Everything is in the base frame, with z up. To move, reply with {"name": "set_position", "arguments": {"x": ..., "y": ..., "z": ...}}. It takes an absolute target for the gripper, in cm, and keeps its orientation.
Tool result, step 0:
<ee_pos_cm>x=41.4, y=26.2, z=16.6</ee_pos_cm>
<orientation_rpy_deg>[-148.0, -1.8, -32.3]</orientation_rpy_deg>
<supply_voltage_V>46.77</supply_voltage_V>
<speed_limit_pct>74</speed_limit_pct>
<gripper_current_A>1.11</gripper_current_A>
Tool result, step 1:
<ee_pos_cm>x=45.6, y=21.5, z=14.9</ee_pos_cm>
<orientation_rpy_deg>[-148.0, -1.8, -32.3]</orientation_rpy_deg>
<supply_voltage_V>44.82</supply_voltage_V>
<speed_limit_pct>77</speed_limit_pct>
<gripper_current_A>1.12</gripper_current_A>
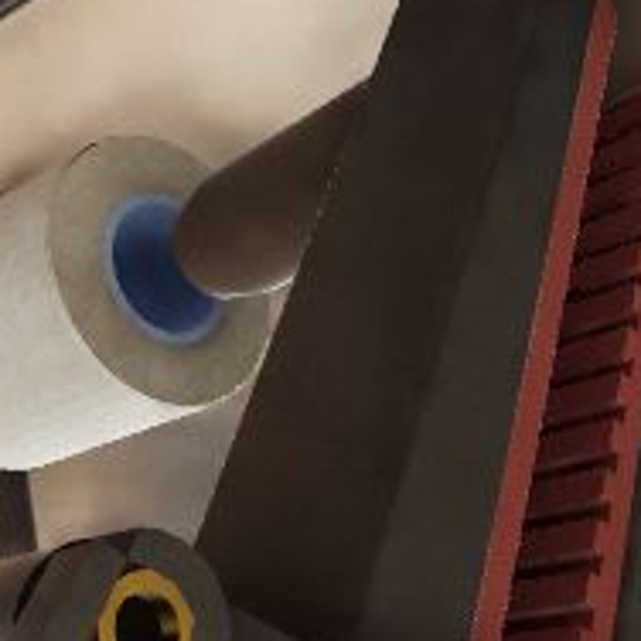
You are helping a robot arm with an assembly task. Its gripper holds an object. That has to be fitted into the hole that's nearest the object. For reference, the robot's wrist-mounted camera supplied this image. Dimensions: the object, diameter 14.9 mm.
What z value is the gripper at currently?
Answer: 14.9 cm

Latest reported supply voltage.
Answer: 44.82 V

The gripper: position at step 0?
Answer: x=41.4, y=26.2, z=16.6
